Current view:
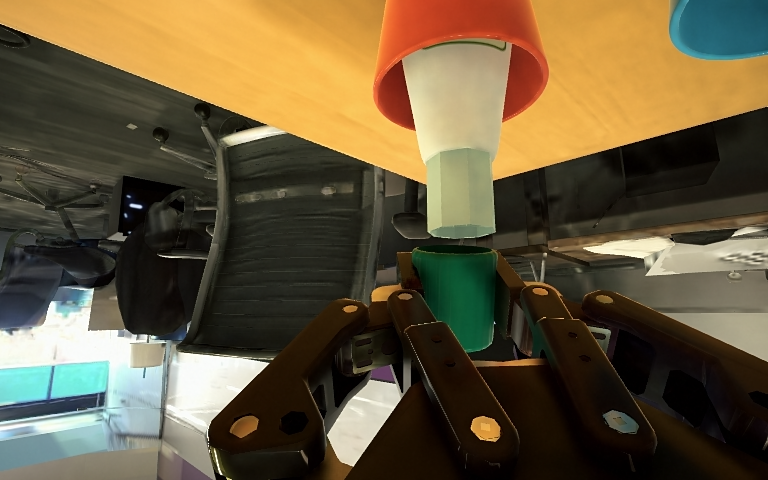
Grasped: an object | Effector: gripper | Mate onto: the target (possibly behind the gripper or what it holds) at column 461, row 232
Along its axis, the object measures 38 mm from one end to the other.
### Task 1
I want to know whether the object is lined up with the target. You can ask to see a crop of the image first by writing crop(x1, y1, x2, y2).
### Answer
crop(350, 180, 510, 340)
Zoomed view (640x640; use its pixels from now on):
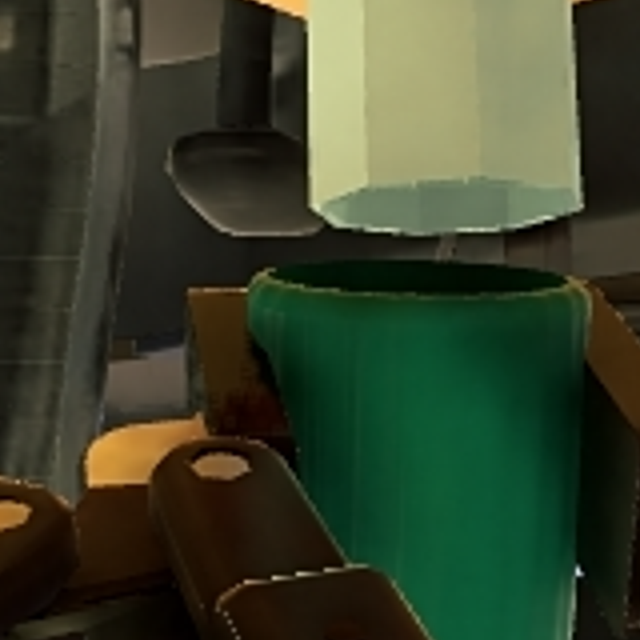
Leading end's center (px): (415, 275)
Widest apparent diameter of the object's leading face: 341 px
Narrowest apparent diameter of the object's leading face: 39 px
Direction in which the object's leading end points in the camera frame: [0.00, -1.00, -0.10]
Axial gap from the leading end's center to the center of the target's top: 8.1 mm
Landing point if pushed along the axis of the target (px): (412, 198)
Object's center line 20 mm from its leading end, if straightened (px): (423, 471)

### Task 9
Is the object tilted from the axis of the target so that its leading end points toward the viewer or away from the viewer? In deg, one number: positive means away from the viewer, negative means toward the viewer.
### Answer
-16

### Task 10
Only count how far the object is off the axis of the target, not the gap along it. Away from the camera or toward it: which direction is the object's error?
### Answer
Toward the camera.

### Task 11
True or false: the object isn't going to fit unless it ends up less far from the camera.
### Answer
False
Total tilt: 17°
